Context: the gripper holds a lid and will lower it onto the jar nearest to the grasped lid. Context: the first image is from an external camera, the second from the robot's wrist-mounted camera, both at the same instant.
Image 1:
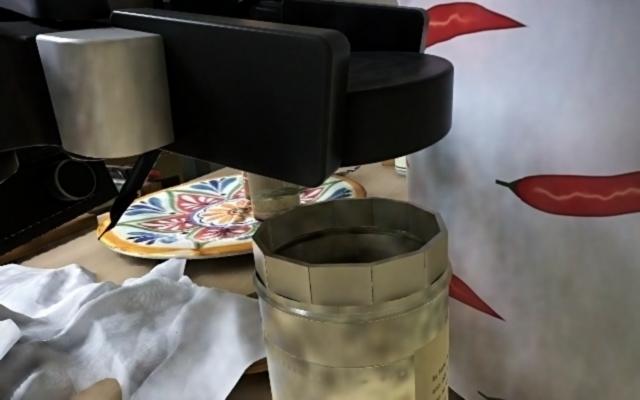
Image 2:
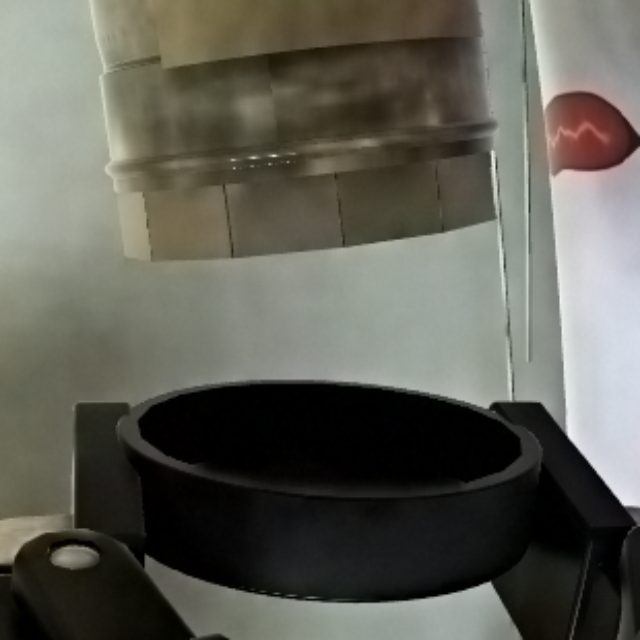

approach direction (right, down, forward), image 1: [0.08, 0.95, 0.29]

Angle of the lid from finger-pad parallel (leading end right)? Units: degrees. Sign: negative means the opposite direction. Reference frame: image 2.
0.4
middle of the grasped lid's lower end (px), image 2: (330, 429)
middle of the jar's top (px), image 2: (312, 232)
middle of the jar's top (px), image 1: (347, 225)

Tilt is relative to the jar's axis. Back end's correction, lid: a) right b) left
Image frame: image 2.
a

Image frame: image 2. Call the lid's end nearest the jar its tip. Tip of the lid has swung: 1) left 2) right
2
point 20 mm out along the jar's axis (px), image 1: (341, 138)
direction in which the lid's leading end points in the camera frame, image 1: [0.08, 0.89, 0.44]

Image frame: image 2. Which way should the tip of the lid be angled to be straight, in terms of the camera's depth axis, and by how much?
Away from the camera, 2.6°

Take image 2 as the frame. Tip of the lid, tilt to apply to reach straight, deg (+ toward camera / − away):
-2.6°
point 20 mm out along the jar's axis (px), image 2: (330, 399)

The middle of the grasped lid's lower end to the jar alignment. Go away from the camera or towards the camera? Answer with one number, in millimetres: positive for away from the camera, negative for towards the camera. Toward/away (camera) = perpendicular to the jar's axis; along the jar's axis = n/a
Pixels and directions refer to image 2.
2.4

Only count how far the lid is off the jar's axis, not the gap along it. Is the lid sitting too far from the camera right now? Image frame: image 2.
No
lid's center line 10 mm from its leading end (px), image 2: (324, 510)
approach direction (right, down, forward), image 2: [-0.13, -0.98, -0.15]
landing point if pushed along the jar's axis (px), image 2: (309, 235)
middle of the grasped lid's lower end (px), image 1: (329, 125)
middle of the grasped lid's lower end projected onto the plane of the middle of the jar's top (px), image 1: (337, 225)

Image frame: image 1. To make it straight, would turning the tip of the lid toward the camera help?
Yes

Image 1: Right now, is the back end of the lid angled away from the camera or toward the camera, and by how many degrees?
Toward the camera, 9.4 degrees
